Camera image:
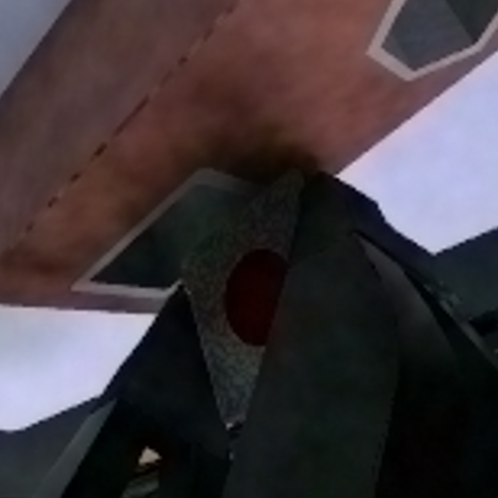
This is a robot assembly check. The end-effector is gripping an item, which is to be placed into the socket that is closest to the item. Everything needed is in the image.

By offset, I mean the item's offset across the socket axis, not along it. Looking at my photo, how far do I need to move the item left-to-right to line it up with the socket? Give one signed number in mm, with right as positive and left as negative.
-19 mm
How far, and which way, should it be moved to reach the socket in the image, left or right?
19 mm left
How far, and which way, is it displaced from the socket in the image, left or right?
19 mm right
